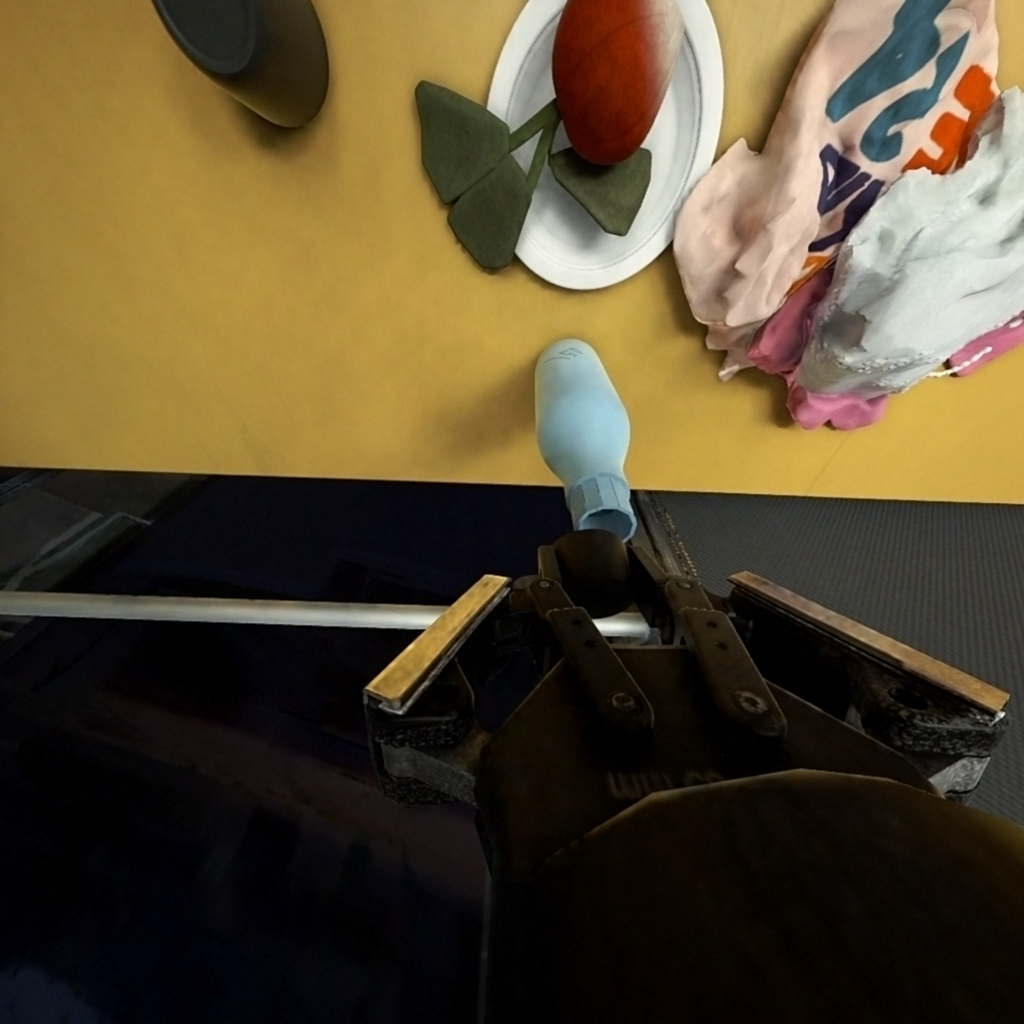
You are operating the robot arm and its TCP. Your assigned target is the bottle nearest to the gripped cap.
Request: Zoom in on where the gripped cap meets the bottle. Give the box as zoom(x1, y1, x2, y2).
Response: zoom(500, 490, 670, 660)
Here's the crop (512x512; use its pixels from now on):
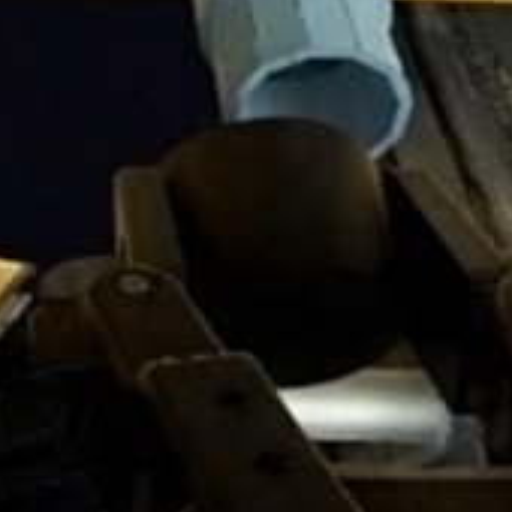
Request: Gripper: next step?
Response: Swing the gripped cap's tail end 4° toward the camera, pivoting on its leading end. Shift the gripped cap 0.0118 m right and 0.0013 m toward the camera. Then slide it straight on.
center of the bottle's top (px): x=317, y=117
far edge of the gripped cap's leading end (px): x=277, y=253
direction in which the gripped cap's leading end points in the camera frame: [0.02, -0.70, 0.71]
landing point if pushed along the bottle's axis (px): x=251, y=136
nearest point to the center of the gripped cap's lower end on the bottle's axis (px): x=331, y=172
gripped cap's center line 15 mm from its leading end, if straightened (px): x=274, y=261
